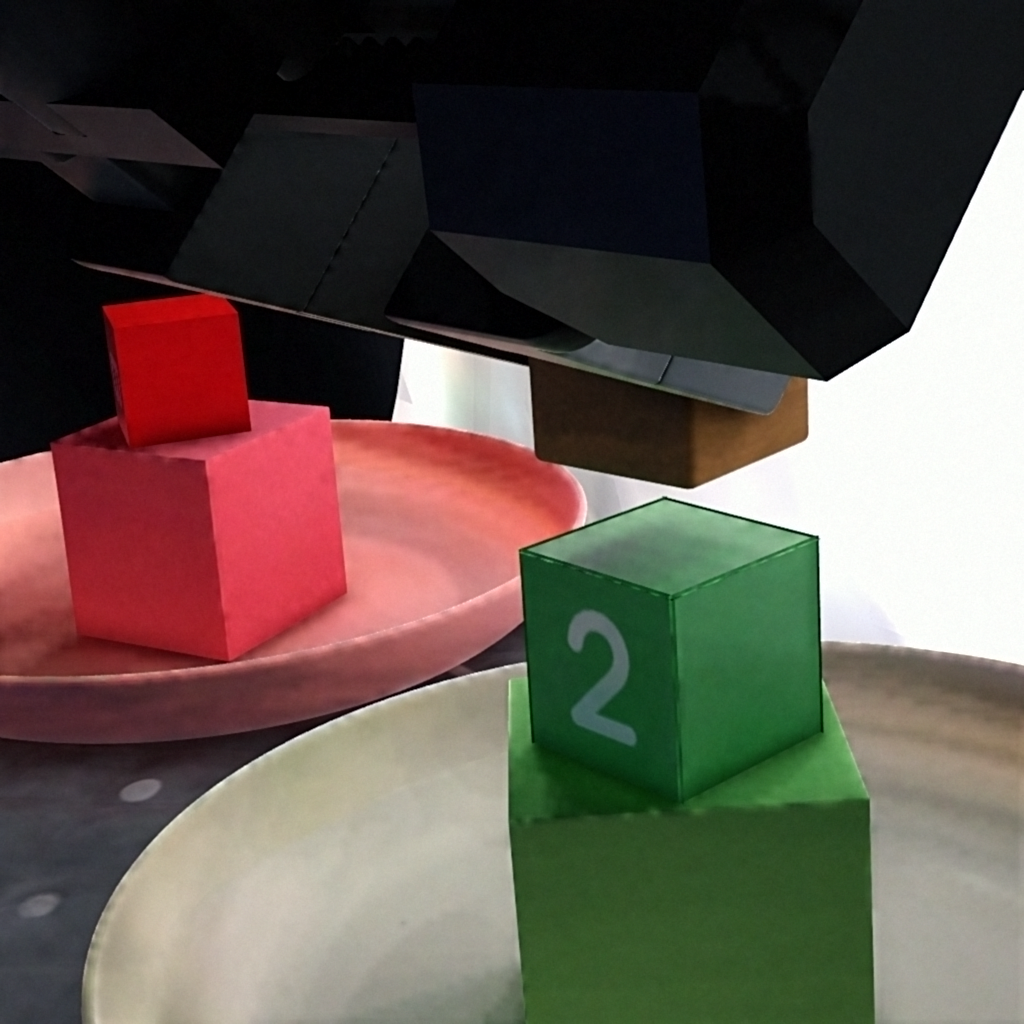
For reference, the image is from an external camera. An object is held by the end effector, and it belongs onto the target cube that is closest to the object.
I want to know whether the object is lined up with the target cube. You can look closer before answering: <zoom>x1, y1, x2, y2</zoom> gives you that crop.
<zoom>400, 180, 910, 690</zoom>
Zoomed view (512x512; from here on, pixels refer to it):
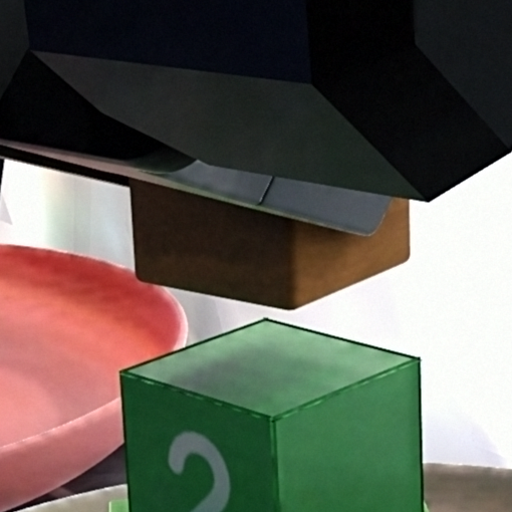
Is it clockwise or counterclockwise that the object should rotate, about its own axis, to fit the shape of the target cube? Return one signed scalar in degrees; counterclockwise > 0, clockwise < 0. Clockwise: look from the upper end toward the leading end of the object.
-6
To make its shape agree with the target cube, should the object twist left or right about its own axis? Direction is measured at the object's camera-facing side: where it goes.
Left
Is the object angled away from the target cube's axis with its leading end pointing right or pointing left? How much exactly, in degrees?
0°
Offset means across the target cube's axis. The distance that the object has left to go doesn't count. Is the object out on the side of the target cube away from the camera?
Yes
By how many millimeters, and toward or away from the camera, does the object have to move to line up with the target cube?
8.9 mm toward the camera.
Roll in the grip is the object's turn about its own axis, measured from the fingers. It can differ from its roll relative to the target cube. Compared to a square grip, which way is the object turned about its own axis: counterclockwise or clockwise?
Counterclockwise
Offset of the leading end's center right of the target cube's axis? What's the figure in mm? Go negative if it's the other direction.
+1.2
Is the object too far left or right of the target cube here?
right
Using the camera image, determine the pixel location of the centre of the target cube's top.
(269, 366)
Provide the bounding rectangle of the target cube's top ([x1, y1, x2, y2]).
[114, 319, 424, 421]
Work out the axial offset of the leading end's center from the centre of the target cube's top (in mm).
11.1 mm
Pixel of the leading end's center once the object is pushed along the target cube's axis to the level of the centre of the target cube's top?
(276, 345)
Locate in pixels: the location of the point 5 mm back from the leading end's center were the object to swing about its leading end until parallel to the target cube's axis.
(272, 239)
